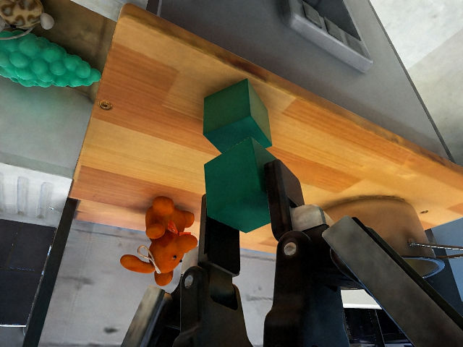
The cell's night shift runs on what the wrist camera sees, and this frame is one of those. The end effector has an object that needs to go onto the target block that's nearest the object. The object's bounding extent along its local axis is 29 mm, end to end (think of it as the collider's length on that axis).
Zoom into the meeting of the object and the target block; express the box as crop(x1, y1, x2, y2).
crop(160, 50, 340, 230)
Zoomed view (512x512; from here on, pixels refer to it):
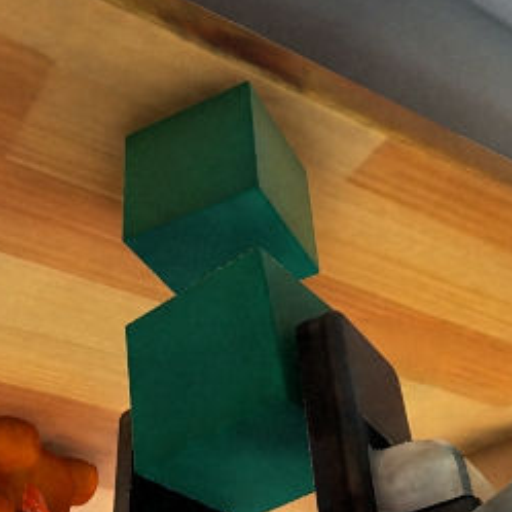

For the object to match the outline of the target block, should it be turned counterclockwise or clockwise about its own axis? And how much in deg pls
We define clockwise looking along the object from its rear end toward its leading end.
9° clockwise

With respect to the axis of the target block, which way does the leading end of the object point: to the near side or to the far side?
Far side

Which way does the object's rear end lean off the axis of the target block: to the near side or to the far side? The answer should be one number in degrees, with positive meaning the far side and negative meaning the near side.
-3

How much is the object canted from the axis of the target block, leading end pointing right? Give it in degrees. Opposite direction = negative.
-5

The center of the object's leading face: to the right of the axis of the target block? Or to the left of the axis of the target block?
Right

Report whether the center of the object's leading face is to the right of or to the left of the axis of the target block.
Right

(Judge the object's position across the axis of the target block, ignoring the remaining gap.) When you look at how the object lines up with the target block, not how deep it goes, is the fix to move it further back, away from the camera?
Yes

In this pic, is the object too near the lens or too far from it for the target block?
Too near

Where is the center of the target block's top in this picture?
[223, 258]

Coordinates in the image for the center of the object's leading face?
[238, 323]

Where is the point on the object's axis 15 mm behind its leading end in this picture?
[250, 393]

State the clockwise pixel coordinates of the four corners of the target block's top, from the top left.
[119, 241], [257, 185], [322, 274], [196, 318]

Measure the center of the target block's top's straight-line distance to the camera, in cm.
16.8 cm

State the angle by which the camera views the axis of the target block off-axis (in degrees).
51

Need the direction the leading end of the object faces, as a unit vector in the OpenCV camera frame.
[-0.11, -0.81, 0.58]

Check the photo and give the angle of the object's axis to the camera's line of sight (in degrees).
53

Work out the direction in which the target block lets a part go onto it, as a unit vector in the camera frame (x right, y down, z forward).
[-0.03, -0.84, 0.54]

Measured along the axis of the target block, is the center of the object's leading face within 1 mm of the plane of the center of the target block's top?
No

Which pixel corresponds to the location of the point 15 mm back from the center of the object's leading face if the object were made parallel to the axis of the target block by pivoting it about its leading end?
[243, 396]

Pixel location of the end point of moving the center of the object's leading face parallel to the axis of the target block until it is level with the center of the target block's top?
[233, 236]
